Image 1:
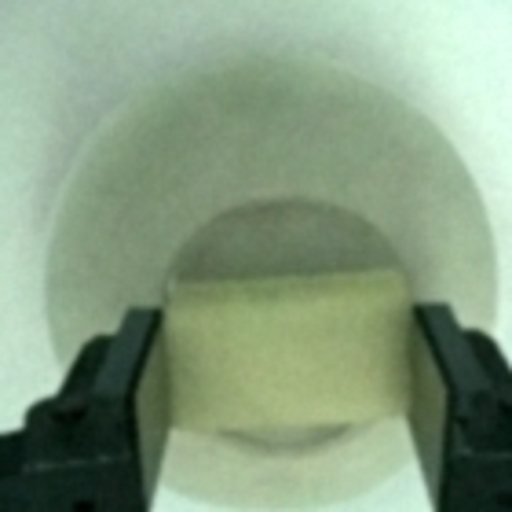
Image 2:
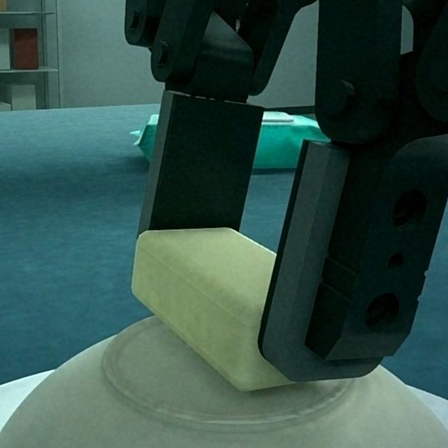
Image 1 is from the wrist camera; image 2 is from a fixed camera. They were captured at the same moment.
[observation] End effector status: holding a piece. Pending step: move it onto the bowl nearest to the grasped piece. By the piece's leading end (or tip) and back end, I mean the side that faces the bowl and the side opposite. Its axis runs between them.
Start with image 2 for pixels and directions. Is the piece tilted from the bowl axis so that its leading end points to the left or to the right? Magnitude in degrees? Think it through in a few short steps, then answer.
Leading end at (229, 333)
10 mm back along its center line: (236, 286)
If it were straight, that would be at (230, 285)
The difference has a component of 6.3 px to the right
At about 5.19 px/mm, that's 6.3 / 5.19 = 1.2 mm
Its back end leans asin(1.2 / 10) = 7° that way, so its leading end points to the left
=> 7° left
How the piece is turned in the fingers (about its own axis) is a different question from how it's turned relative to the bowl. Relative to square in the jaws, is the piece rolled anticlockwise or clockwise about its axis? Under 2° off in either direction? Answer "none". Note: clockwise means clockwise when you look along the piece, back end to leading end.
Anticlockwise
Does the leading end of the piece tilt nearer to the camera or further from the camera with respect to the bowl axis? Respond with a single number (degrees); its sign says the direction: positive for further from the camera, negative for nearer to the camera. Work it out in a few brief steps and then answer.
If it were straight, the piece would be seen about 65° from end-on
It's seen about 65° from end-on
Its back end leans 65 - 65 = 0°
=> 0
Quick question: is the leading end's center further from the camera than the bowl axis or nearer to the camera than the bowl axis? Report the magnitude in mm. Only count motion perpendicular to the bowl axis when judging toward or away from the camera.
0.1 mm nearer
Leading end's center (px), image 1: (287, 337)
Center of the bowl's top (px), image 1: (286, 329)
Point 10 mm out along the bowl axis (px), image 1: (291, 341)
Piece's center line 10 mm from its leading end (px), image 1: (288, 355)
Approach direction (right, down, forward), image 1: [-0.05, -0.09, 0.99]
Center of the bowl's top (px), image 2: (227, 358)
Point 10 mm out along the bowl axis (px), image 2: (227, 311)
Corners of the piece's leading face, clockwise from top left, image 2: (127, 296), (220, 286), (350, 378), (241, 400)
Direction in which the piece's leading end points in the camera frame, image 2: [-0.12, 0.97, 0.22]
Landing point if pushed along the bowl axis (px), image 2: (228, 358)
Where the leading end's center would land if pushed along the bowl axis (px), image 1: (285, 330)
